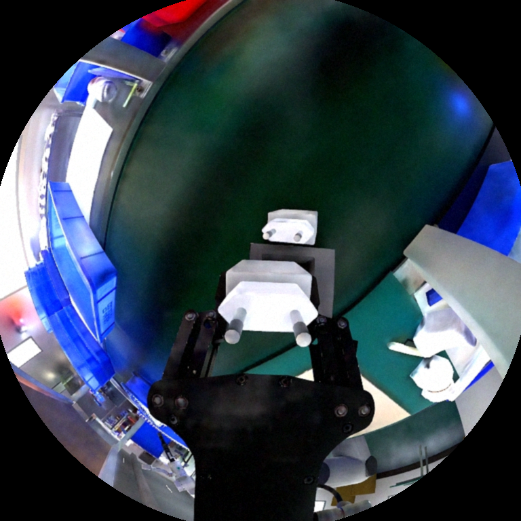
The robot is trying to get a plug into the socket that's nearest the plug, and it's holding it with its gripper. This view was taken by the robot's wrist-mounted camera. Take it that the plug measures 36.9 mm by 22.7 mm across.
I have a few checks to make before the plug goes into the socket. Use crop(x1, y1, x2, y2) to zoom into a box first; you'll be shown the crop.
crop(150, 180, 380, 410)
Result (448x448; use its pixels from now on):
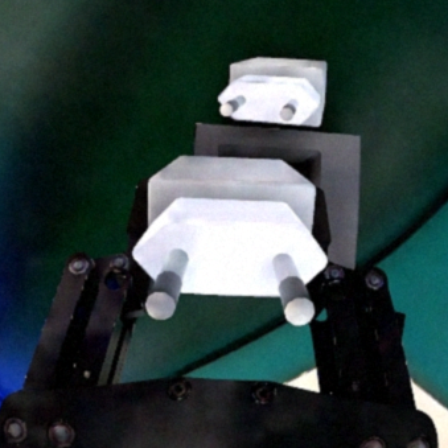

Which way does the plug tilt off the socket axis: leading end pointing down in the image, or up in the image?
up

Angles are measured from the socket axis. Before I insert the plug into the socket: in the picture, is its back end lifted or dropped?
Dropped
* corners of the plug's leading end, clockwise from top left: (178, 155), (284, 159), (279, 222), (177, 217)

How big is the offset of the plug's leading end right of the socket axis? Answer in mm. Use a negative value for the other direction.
-15

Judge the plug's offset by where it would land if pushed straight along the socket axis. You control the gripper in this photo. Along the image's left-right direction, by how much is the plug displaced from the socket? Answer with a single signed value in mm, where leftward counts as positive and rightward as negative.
+15 mm
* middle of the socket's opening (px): (268, 180)
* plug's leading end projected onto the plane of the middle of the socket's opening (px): (229, 190)

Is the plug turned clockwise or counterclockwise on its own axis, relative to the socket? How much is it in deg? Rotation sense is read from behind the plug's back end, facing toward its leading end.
1° counterclockwise

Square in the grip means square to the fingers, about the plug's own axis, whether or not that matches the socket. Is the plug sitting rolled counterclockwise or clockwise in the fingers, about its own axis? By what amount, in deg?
0°

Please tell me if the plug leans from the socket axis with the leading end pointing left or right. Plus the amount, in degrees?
0°
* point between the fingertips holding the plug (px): (229, 212)
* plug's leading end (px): (229, 189)
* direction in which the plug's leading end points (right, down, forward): [0.04, -0.10, 0.99]
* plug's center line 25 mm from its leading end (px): (230, 206)

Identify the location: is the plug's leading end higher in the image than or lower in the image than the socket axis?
lower

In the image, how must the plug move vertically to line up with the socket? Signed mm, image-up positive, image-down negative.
+4 mm
